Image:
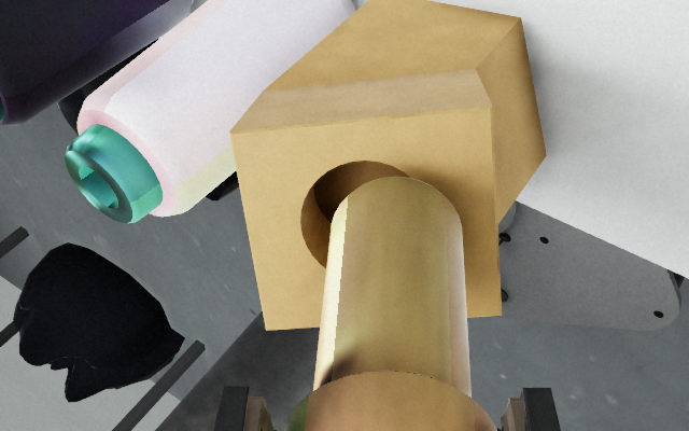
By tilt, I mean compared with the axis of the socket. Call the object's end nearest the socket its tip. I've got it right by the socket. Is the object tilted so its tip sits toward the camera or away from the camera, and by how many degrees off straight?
Tip toward the camera, 10°
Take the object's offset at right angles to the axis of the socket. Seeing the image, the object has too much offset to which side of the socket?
The right
